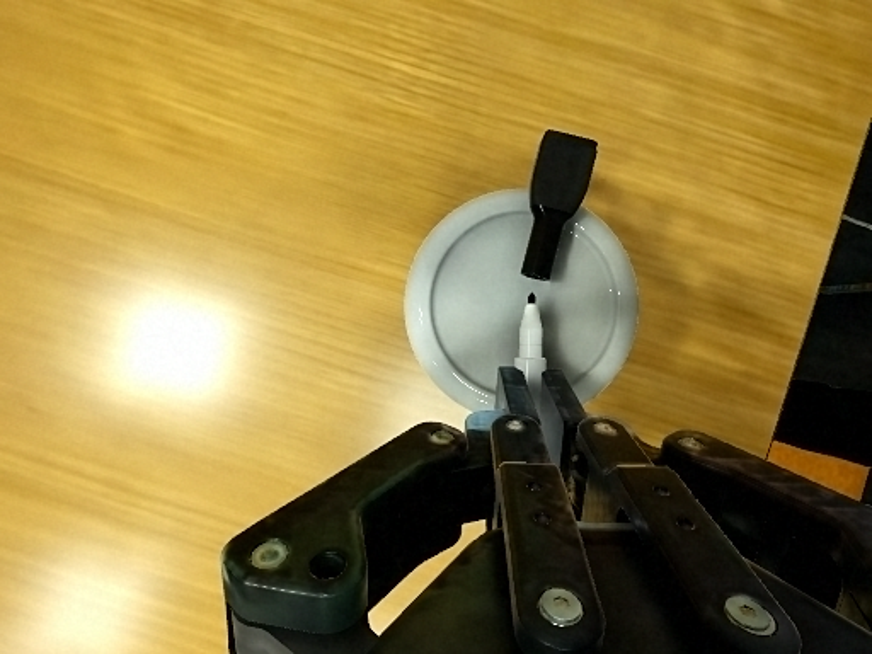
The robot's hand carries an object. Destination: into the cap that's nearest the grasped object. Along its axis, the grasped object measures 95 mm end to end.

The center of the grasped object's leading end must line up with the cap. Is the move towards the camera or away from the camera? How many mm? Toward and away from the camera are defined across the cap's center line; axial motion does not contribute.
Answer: Hard to tell from this view: probably between 10.0 mm towards and 7.0 mm away. I'd look again from closer, or from another side.
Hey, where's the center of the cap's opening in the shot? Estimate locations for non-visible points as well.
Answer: (534, 277)
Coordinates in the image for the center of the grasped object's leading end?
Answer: (532, 291)
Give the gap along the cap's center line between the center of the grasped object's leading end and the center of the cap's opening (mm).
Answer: 5.3
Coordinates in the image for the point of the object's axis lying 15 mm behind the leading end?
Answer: (530, 338)
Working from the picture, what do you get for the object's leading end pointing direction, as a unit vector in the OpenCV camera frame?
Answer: [0.03, -1.00, 0.04]
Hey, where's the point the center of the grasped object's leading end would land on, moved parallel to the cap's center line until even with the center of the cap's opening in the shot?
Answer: (536, 275)
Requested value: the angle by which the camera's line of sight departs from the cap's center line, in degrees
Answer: 82
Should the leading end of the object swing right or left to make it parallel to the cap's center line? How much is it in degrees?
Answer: 13 deg right
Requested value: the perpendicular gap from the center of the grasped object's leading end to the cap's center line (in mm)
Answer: 4.7
